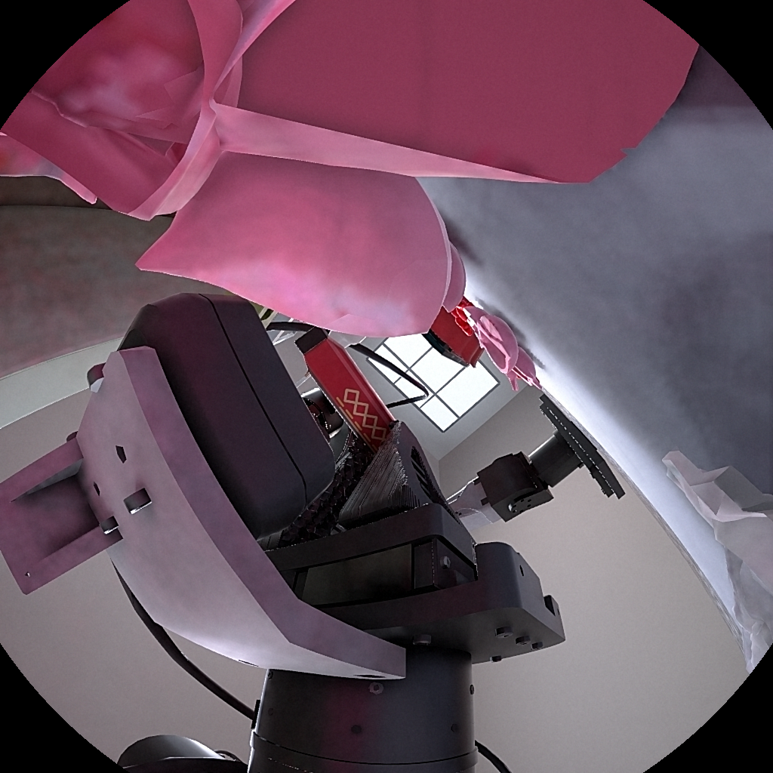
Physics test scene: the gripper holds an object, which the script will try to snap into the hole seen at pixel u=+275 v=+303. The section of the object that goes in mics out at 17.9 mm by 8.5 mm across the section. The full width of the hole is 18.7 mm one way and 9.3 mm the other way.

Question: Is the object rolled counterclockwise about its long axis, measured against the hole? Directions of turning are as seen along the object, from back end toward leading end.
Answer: No
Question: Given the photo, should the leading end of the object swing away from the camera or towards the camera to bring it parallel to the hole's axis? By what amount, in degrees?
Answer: 7 degrees away
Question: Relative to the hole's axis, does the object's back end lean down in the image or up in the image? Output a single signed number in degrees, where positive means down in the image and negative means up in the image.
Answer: +12
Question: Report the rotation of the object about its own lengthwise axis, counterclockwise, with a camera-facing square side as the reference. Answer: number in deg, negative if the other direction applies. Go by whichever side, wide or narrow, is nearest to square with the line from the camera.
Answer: +12
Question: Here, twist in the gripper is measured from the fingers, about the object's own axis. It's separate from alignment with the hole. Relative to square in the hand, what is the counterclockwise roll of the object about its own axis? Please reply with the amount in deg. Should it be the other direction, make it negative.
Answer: -15
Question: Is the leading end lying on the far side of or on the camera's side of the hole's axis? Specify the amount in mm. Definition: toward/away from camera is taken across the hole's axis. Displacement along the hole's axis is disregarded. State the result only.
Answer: 12.3 mm to the far side
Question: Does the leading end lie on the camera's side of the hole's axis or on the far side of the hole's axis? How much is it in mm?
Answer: 12.3 mm to the far side
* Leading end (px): (306, 332)
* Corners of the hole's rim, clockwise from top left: (285, 286), (294, 285), (267, 318), (257, 322)
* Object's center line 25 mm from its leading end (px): (339, 377)
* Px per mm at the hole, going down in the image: 2.5
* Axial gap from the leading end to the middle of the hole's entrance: 16.0 mm
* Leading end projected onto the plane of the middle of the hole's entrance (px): (281, 308)
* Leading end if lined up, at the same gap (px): (304, 329)
